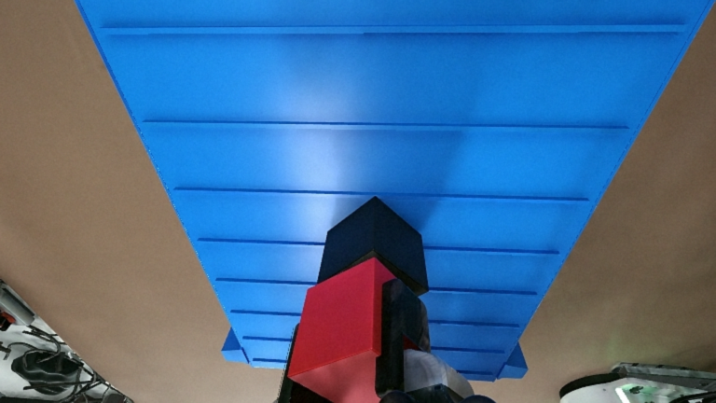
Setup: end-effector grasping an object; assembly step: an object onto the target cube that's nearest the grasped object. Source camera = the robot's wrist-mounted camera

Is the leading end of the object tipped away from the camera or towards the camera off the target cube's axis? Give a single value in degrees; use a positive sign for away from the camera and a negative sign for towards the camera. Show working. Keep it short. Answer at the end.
If it were straight, the object would be seen about 55° from end-on
It's seen about 54° from end-on
Its rear end leans 55 - 54 = 1° towards the camera, so its leading end points away from the camera
=> 1

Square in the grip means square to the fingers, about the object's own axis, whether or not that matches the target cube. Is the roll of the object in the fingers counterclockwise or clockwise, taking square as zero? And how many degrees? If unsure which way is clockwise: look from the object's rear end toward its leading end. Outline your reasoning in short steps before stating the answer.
Across its leading end, its midline runs from (334,309) to (401,281)
Square in the fingers, that would run from (335,310) to (399,280)
So it's rolled about 2° clockwise
=> Clockwise, 2 degrees

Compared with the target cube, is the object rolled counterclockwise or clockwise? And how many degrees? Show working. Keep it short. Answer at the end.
Across its leading end, its midline runs from (334,309) to (401,281)
Matched to the target cube, that would run from (337,311) to (397,278)
So it's rolled about 7° clockwise
=> Clockwise, 7 degrees

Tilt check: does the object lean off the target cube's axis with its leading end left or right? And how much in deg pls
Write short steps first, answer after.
Leading end at (365,296)
30 mm back along its center line: (361,369)
If it were straight, that would be at (361,370)
The difference has a component of 0.2 px right
At about 2.91 px/mm, that's 0.2 / 2.91 = 0.1 mm
Its rear end leans asin(0.1 / 30) = 0° that way
=> 0 degrees

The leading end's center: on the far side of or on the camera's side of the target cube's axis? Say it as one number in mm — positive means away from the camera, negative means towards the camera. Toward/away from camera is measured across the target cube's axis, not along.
-1.7

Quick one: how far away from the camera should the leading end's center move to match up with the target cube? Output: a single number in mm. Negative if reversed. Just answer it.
1.7
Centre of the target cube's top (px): (372,288)
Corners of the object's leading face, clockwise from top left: (306,288), (374,256), (424,303), (358,327)
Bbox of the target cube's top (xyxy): [315, 248, 430, 320]
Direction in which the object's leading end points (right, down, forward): [0.06, -0.61, 0.79]
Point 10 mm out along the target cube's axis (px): (371,309)
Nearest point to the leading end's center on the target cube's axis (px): (371,298)
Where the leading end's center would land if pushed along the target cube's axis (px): (366,286)
